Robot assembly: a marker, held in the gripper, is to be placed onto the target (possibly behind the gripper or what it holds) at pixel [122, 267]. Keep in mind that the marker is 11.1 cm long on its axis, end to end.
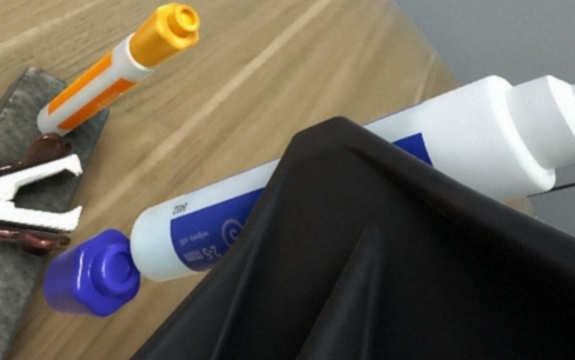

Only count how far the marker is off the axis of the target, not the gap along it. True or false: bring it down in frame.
True

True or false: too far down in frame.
False

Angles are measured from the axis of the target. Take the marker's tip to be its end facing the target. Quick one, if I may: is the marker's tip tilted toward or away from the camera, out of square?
Toward

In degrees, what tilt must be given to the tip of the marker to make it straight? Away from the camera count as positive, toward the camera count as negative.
+4°

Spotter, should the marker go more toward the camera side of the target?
Yes

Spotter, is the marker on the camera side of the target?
No
